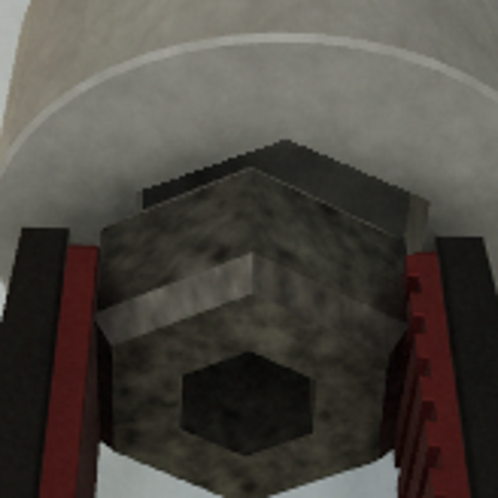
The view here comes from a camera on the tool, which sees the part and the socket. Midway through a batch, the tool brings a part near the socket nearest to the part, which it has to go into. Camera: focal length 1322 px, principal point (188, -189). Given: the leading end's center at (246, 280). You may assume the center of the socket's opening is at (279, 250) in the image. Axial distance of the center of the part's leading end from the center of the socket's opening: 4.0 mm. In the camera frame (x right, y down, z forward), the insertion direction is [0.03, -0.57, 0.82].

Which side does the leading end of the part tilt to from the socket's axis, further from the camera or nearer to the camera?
Further
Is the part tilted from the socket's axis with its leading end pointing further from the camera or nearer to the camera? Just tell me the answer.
Further
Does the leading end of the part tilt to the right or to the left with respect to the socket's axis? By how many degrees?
Left, 0.1°
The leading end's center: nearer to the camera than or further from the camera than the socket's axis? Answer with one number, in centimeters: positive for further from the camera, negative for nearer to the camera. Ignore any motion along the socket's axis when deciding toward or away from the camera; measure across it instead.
0.0
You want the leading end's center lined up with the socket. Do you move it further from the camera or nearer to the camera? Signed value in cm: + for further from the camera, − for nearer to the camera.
0.0
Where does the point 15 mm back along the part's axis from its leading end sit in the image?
(247, 400)
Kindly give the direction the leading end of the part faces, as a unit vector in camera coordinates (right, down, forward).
[0.03, -0.46, 0.89]
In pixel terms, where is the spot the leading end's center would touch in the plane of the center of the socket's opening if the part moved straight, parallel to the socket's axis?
(246, 249)
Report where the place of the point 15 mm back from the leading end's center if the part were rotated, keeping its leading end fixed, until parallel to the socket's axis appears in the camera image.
(247, 413)
